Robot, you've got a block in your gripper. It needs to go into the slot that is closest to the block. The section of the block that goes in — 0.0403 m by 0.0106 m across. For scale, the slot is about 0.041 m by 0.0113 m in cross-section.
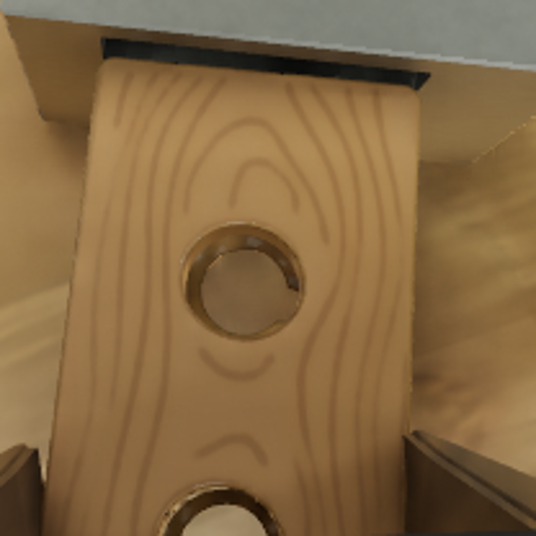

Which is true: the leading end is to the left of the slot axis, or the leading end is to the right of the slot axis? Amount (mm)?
0.6 mm left
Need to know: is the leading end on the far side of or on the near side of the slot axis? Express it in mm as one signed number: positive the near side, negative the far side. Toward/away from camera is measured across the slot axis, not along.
-2.3
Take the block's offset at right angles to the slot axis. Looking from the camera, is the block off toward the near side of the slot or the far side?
Far side
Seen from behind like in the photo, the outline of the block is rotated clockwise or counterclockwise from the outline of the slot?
counterclockwise
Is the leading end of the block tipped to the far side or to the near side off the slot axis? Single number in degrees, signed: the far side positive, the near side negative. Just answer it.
7
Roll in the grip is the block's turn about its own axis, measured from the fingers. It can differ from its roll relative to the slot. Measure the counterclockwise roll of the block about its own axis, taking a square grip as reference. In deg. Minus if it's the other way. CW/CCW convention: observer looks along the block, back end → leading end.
0
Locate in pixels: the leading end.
(258, 76)
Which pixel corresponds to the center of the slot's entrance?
(263, 65)
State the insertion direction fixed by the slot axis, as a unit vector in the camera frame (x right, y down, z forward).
[0.10, -0.97, 0.20]
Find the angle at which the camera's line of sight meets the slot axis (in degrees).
76
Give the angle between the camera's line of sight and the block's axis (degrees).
69
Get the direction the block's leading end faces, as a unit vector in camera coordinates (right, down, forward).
[0.09, -0.94, 0.33]
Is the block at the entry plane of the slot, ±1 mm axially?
yes
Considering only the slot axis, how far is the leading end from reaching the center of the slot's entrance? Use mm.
0.9 mm
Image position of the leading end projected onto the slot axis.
(263, 72)
